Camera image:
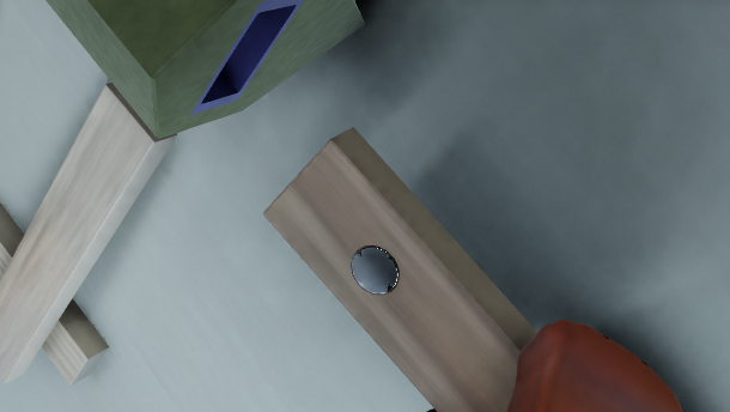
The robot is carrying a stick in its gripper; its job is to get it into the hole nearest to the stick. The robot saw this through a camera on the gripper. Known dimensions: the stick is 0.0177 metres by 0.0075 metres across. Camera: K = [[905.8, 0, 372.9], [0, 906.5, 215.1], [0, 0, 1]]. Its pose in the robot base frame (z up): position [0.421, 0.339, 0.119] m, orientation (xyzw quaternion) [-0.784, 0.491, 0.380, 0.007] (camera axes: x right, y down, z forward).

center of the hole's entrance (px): (247, 55)
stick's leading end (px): (306, 169)
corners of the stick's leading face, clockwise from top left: (330, 138), (353, 125), (285, 197), (260, 213)
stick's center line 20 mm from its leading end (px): (397, 271)
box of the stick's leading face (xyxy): [260, 125, 353, 213]
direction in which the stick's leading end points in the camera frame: [-0.67, -0.75, 0.05]
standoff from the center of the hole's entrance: 16.8 mm
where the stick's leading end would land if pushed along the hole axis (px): (236, 85)
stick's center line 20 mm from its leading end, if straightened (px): (393, 274)
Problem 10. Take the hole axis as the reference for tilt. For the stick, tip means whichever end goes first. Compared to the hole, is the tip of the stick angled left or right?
Left.
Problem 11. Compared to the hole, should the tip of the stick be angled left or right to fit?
Right.
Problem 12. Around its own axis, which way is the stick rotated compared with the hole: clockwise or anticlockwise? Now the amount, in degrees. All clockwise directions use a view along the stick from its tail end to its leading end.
7° clockwise
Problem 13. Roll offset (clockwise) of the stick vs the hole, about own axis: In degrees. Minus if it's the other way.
7
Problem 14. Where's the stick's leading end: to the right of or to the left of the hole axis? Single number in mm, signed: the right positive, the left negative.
-4.1
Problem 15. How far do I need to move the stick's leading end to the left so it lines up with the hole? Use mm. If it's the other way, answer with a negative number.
-4.1
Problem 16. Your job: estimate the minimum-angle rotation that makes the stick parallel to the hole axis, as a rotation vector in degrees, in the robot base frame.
[-5, 2, 3]
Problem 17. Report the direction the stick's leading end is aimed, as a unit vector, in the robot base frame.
[0.40, 0.91, 0.09]
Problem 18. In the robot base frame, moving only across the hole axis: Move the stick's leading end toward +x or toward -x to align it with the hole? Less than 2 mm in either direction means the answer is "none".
+x
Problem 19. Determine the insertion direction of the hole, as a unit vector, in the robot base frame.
[0.35, 0.94, 0.00]
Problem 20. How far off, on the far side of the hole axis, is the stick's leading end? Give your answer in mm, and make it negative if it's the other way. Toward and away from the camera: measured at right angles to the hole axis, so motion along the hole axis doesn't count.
6.4
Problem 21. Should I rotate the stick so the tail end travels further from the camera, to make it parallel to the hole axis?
no
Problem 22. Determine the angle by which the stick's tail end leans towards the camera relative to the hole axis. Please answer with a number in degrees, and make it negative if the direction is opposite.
-6
